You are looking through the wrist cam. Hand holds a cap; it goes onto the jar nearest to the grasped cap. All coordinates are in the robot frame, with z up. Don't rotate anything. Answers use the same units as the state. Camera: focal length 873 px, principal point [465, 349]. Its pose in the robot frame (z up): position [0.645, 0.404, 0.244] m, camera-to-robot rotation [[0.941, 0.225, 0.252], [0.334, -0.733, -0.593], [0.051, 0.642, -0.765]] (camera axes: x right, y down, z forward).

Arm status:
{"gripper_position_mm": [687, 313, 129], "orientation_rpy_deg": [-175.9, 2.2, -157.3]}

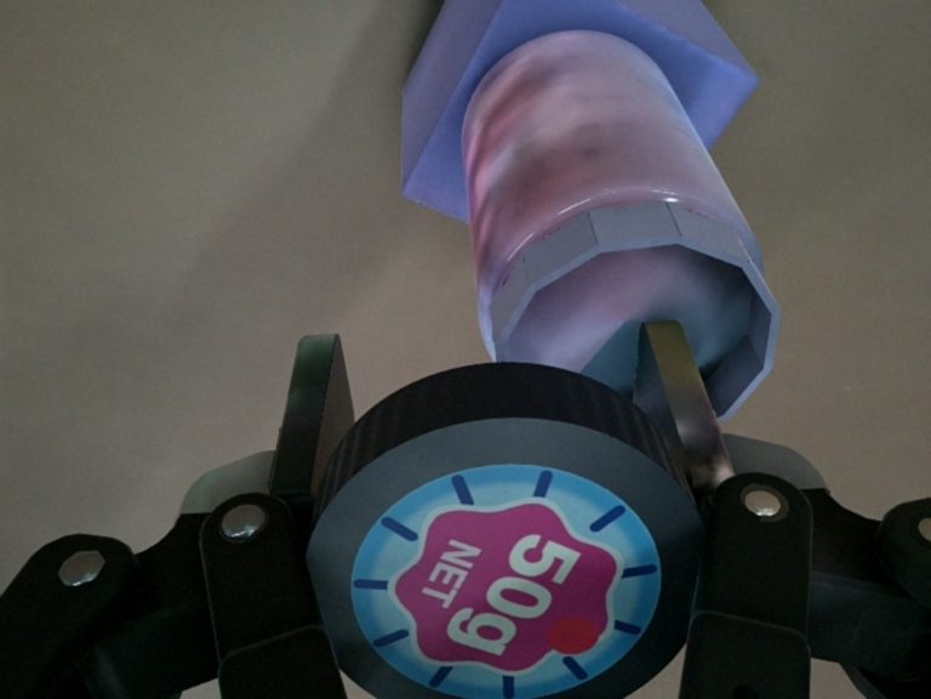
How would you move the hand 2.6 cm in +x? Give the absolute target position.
[713, 313, 129]
